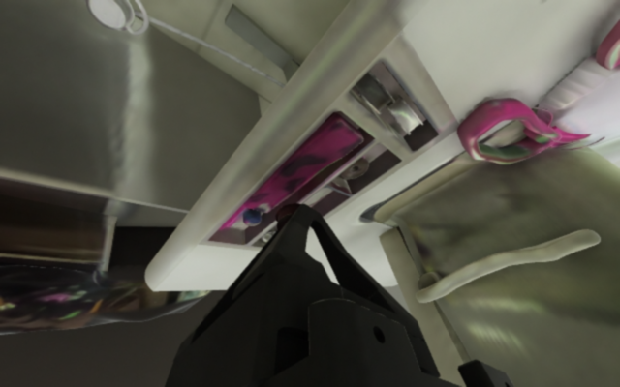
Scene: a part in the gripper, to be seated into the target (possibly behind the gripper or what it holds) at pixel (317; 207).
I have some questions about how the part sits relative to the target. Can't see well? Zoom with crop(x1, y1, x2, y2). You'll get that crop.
crop(170, 80, 420, 330)
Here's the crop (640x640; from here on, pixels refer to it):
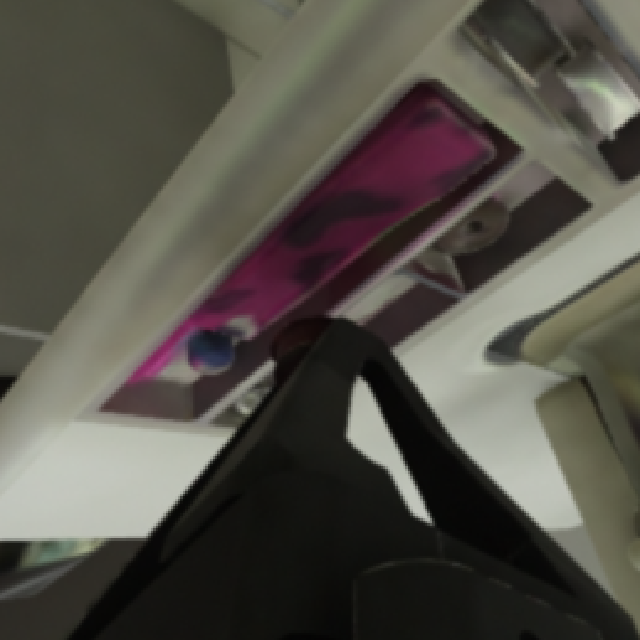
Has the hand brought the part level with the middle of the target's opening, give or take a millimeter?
No
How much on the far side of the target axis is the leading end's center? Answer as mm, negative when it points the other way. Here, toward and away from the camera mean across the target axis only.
-25.2
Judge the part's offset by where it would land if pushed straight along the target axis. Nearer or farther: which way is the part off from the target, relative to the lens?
Nearer
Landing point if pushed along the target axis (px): [302, 295]
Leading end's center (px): [312, 345]
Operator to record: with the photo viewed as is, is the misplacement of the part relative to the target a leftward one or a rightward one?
Leftward
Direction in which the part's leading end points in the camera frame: [-0.21, -0.66, 0.72]
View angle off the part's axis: 47.7°
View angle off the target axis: 59.8°
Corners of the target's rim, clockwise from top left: [295, 352], [396, 271], [462, 299], [363, 369]
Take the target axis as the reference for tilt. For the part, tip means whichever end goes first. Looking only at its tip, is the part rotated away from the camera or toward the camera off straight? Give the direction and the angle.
Away from the camera, 12.3°
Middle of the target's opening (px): [377, 326]
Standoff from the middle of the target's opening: 15.5 mm
